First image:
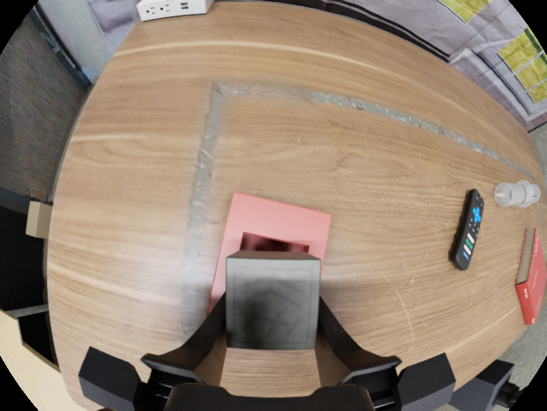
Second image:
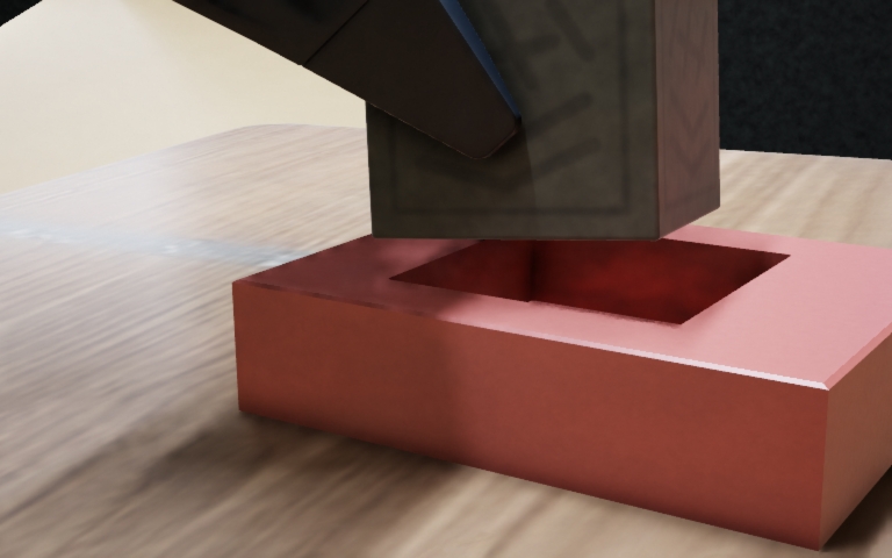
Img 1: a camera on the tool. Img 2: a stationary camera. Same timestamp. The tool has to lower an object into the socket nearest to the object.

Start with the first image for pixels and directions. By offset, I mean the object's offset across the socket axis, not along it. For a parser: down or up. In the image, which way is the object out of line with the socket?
down

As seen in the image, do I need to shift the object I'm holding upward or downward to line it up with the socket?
upward

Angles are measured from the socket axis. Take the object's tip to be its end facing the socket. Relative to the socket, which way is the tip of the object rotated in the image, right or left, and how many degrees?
Right, 5.7 degrees

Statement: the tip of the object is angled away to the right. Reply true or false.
true

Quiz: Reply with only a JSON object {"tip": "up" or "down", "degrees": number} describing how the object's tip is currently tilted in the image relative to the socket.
{"tip": "up", "degrees": 4.1}

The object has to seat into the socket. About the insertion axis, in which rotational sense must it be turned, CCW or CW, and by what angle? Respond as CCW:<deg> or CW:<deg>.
CW:10.4

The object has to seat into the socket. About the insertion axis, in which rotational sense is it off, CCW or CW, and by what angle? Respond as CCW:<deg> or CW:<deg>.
CCW:10.4
